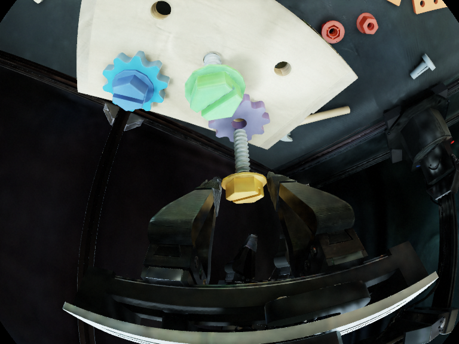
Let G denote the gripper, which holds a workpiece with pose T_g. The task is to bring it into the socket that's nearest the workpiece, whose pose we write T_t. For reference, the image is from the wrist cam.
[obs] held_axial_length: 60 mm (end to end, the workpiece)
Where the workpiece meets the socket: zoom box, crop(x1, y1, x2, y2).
crop(190, 100, 290, 200)
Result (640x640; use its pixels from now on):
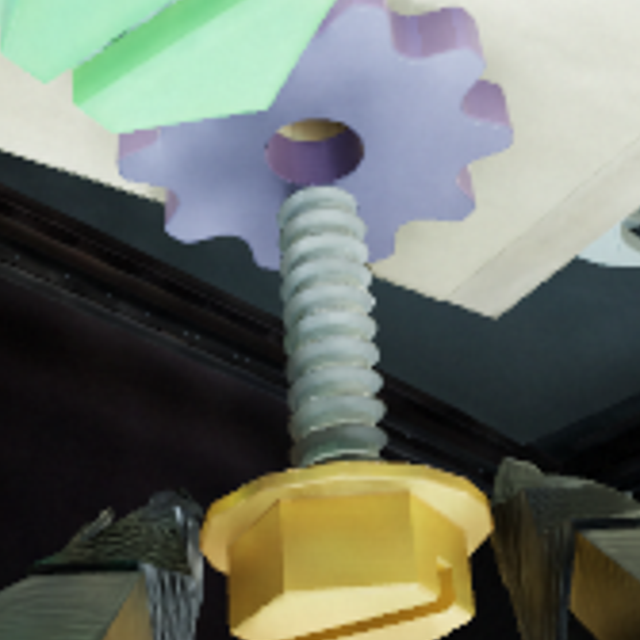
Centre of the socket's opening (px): (314, 153)
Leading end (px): (317, 208)
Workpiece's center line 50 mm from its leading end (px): (343, 549)
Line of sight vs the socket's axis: 47 degrees
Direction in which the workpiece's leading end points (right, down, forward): [-0.03, -0.89, 0.46]
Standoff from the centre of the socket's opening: 6.2 mm
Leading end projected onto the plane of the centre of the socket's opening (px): (314, 174)
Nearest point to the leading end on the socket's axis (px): (317, 187)
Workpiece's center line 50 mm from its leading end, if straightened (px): (340, 546)
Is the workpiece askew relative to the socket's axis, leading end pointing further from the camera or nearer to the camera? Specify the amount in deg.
Nearer, 1 degree
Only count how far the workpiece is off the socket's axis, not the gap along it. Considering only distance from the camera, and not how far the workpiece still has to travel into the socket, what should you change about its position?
Move it closer to the camera
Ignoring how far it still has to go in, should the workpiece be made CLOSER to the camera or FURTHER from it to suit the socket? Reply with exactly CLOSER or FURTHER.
CLOSER
